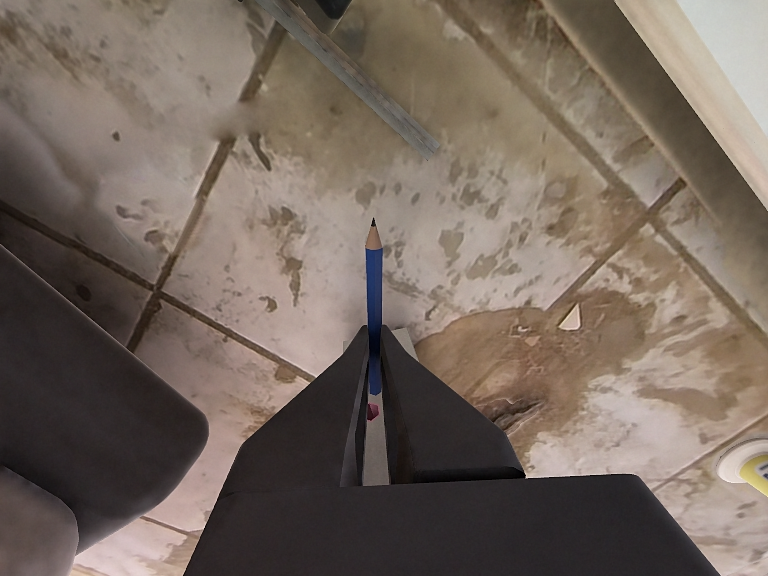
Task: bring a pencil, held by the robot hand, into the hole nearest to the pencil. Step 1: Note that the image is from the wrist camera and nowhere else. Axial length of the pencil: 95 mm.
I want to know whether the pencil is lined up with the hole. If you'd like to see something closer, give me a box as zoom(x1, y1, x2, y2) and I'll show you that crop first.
zoom(310, 350, 430, 470)
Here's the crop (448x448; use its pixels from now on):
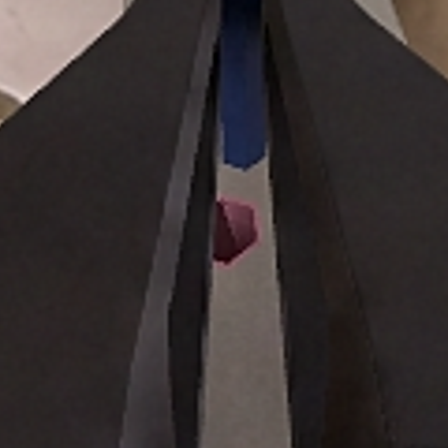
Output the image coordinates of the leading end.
(242, 149)
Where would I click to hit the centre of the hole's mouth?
(224, 230)
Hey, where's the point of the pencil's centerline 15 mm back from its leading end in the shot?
(242, 79)
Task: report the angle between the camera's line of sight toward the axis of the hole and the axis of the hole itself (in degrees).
31.6
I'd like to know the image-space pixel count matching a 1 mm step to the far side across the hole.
5.5
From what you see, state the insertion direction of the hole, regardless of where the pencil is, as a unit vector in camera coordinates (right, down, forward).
[0.15, 0.83, 0.54]
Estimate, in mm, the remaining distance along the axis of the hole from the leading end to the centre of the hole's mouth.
28.6 mm
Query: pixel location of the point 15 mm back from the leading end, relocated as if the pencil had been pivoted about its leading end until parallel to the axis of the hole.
(224, 85)
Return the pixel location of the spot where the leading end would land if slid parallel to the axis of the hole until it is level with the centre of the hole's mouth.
(271, 251)
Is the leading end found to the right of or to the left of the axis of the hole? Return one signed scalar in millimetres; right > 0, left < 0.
6.5
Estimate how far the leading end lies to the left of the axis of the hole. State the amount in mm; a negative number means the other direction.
-6.5
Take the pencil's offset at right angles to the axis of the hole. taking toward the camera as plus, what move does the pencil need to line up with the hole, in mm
-6.7 mm
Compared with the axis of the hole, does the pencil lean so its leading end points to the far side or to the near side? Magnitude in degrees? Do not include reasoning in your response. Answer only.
0.2° to the near side
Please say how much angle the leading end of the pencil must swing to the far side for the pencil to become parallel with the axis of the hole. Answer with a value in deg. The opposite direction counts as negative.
0.2
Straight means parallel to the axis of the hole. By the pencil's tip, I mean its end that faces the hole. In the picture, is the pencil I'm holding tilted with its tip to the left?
Yes
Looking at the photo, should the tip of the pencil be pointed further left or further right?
It should be pointed further right.
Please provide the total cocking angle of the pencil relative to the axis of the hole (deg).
10.0
